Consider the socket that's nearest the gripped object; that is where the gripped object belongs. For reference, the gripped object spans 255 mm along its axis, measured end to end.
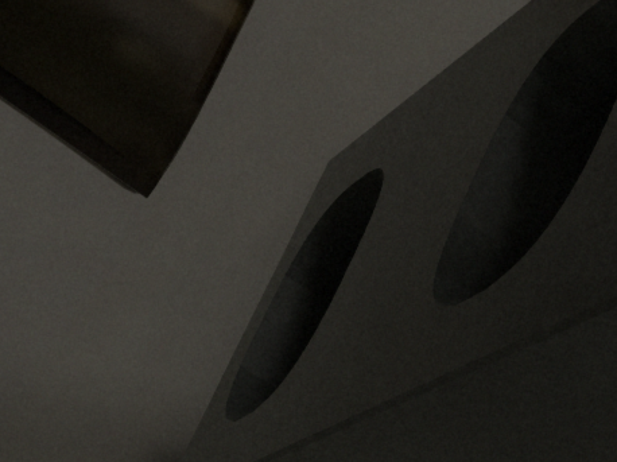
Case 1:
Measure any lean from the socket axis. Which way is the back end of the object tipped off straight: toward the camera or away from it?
The back end is tipped away from the camera.

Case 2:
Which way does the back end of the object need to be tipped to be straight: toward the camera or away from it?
The back end needs to be tipped toward the camera.

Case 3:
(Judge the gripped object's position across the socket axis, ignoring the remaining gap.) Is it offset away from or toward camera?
Toward

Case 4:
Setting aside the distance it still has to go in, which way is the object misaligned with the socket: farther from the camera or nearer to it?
Nearer

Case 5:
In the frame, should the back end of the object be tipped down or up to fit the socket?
up

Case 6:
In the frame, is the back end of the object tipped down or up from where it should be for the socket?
down

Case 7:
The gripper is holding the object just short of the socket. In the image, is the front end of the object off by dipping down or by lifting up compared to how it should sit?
up

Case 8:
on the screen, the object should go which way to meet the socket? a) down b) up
a

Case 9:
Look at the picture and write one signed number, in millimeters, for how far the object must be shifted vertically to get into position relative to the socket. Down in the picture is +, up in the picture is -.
+15.3 mm
